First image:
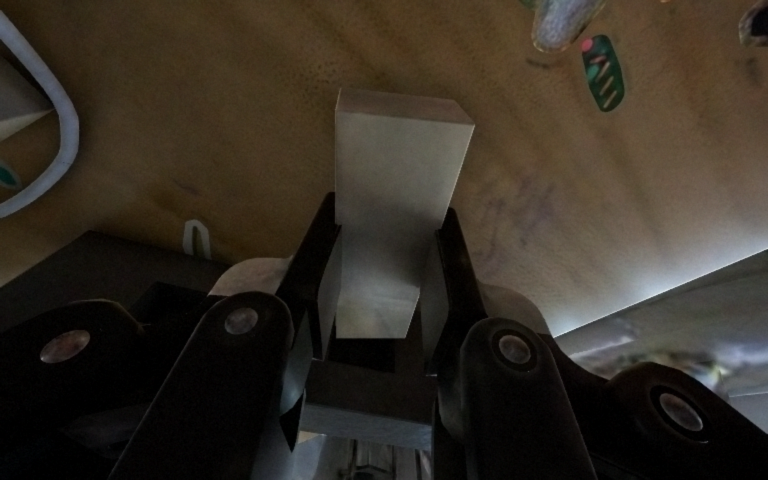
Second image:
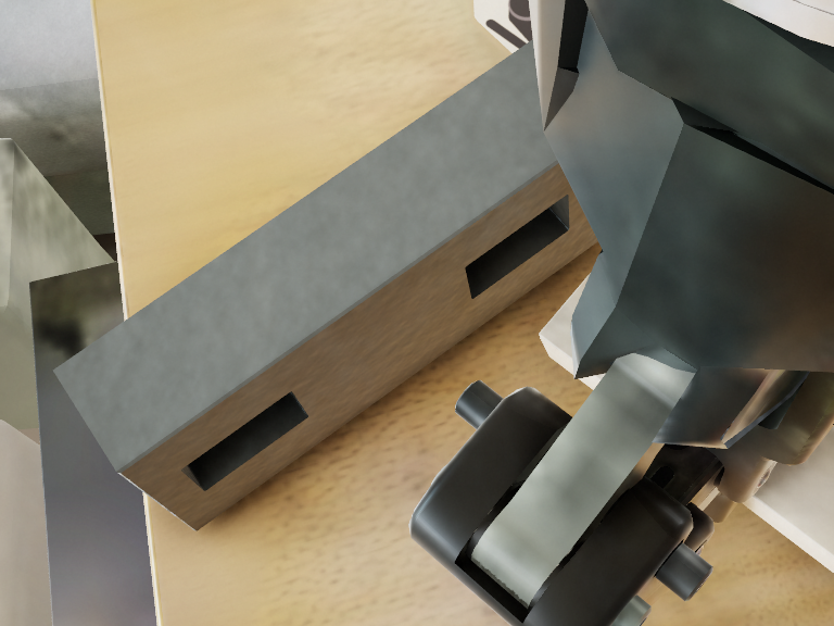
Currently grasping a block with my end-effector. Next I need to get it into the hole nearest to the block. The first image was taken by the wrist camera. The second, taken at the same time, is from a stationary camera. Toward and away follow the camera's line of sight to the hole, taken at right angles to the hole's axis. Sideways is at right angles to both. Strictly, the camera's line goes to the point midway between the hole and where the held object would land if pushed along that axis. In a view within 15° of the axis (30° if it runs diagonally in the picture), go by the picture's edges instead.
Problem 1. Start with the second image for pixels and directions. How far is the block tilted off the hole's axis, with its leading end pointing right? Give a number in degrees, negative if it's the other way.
-12
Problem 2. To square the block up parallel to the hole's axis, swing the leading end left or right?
right
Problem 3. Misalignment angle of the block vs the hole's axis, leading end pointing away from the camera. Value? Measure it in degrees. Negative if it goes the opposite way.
1
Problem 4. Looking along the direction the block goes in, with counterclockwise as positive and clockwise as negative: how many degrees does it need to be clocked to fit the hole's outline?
-7°
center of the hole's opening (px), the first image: [363, 346]
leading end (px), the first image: [370, 320]
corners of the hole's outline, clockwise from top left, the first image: [335, 321], [395, 335], [394, 373], [327, 360]
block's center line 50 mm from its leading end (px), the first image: [387, 210]
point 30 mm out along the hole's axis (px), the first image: [387, 301]
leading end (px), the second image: [580, 301]
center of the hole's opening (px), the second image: [519, 247]
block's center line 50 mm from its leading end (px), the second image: [782, 447]
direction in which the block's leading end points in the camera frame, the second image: [-0.72, -0.56, 0.41]
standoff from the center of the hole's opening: 18 mm
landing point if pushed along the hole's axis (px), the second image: [528, 241]
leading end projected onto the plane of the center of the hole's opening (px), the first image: [358, 345]
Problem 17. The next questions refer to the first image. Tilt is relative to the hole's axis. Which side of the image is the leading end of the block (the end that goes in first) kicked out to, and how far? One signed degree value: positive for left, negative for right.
-10°
